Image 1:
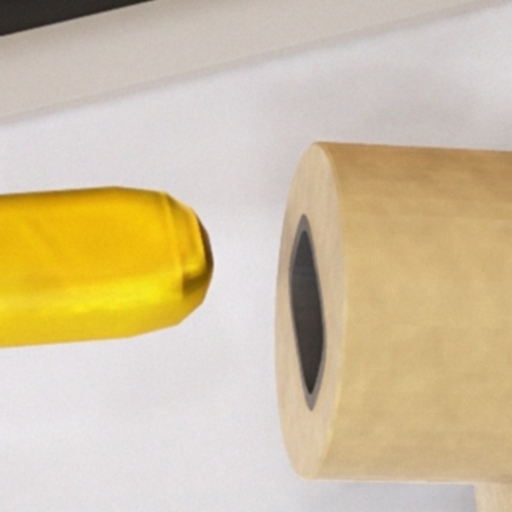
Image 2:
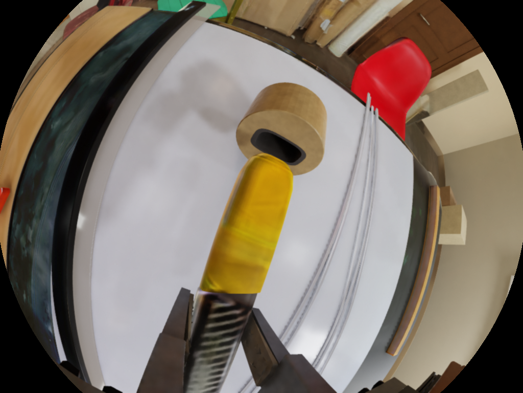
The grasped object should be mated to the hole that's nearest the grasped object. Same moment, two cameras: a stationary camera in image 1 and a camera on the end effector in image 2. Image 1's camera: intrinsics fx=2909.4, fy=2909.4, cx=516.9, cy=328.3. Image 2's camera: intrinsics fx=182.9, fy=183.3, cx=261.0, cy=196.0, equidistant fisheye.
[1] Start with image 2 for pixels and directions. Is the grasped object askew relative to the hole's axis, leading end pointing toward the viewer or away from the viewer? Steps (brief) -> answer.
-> If it were straight, the grasped object would be seen about 51° from end-on
It's seen about 58° from end-on
Its rear end leans 58 - 51 = 7° away from the viewer, so its leading end points toward the viewer
=> toward
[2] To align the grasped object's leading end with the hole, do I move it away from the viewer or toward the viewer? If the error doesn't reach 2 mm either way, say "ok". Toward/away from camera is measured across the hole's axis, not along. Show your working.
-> Image 2: leading end at x=273, y=158, hole at x=278, y=148
Image 1: leading end at x=210, y=254, hole at x=307, y=311
Let g be the gap along the axis, d the offset away from image 2's camera, and s the offset to the right in image 2
s ≈ -0.4 mm
In image 2 it looks 6.2 mm out along the axis: 0.73 g + 0.68 d = 6.2
In image 1 it looks -9.1 mm across the axis (down is positive): 0.86 d + 0.51 s = -9.1
Solving: g = 18.1 mm, d = -10.3 mm
=> away
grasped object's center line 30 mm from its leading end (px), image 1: x=33, y=268
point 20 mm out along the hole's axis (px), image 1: x=193, y=307
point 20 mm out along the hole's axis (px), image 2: x=270, y=171
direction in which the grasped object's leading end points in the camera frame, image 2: [0.29, -0.90, 0.33]
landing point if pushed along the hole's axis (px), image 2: x=281, y=137
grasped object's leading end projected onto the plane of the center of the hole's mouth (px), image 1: x=314, y=258
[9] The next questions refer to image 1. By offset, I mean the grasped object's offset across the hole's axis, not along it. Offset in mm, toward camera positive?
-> 4.8 mm
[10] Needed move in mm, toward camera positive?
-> -4.8 mm
